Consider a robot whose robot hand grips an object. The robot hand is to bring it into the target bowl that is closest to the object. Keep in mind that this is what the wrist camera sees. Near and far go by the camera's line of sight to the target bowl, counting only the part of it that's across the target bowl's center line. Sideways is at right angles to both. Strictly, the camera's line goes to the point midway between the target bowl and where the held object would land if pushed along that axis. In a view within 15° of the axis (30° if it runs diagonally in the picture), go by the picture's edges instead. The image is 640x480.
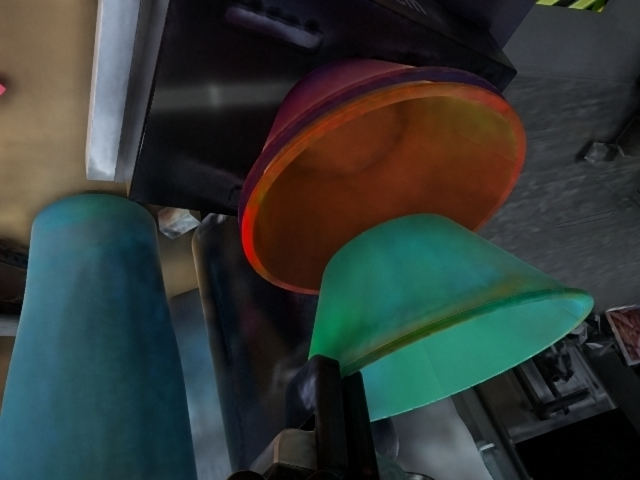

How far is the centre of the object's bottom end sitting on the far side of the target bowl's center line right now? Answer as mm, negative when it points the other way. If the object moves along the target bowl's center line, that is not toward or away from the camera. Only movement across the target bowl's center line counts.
24.7

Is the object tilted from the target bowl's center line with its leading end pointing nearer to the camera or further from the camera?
nearer
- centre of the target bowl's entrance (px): (387, 213)
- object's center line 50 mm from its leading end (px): (436, 358)
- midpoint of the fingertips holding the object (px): (323, 377)
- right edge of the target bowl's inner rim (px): (516, 150)
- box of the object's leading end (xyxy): [322, 210, 453, 291]
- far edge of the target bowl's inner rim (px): (413, 269)
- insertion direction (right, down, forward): [-0.29, -0.77, 0.57]
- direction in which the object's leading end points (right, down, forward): [-0.30, -0.80, 0.52]
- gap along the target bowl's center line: 4.0 mm
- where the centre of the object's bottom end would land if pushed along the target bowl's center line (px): (385, 248)
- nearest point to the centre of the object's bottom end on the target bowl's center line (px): (391, 220)
